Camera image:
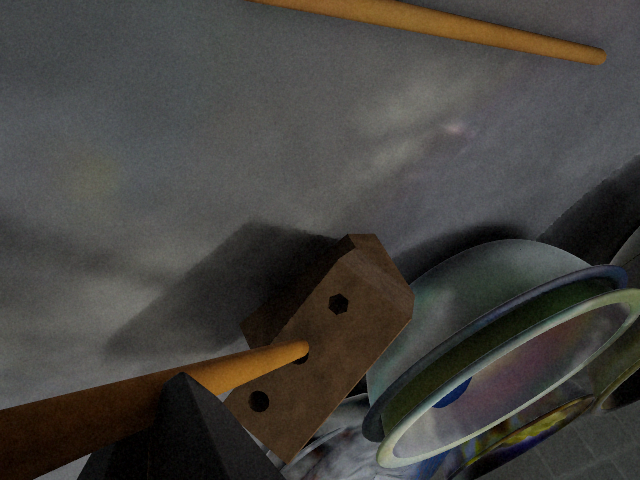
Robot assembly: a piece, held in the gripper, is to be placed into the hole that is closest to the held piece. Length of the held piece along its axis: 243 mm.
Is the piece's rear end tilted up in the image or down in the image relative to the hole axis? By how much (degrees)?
up, 10°
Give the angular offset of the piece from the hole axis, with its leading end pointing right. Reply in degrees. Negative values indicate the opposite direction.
-1
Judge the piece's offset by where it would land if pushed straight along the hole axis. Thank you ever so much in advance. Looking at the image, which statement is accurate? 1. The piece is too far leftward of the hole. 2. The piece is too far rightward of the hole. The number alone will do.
2
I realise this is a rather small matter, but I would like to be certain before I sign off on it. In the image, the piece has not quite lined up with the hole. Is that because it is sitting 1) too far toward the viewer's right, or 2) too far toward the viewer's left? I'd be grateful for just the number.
1
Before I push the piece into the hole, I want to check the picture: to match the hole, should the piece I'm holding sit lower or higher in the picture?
lower
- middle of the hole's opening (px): (297, 353)
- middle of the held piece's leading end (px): (300, 347)
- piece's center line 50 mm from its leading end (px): (265, 359)
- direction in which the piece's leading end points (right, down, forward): [0.16, 0.11, 0.98]
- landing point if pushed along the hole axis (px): (302, 345)
